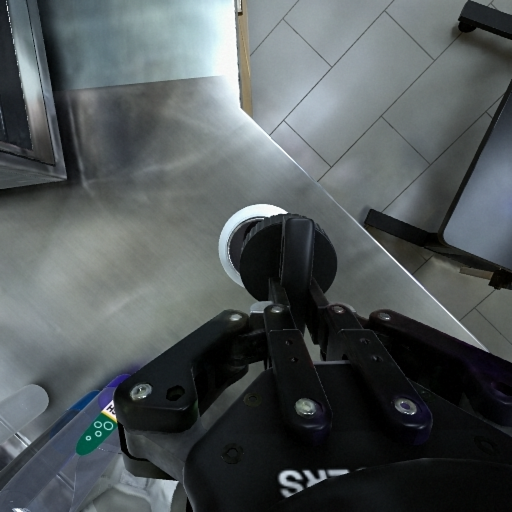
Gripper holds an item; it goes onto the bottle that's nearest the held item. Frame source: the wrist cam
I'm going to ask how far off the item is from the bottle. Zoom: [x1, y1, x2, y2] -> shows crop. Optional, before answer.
[180, 100, 410, 330]
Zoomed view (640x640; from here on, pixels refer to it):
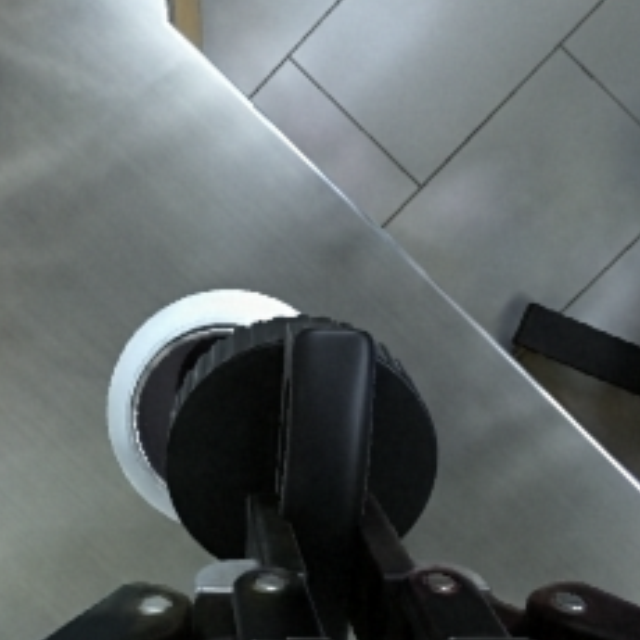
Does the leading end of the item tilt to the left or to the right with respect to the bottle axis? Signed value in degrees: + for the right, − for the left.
-3
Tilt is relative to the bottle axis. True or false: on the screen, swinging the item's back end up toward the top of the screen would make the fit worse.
False
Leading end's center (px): (294,436)
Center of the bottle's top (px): (220,420)
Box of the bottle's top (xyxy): [130, 328, 312, 509]
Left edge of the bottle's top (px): (129,419)
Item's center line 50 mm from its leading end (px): (313,530)
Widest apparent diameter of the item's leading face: 253 px
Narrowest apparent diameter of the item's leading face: 229 px
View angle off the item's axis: 24 degrees
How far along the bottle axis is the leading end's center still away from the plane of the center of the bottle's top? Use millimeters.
Hard to tell when looking along the axis: roughly 27 to 54 mm. A side view would help.
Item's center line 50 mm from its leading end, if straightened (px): (301,459)
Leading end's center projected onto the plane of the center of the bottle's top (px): (290,424)
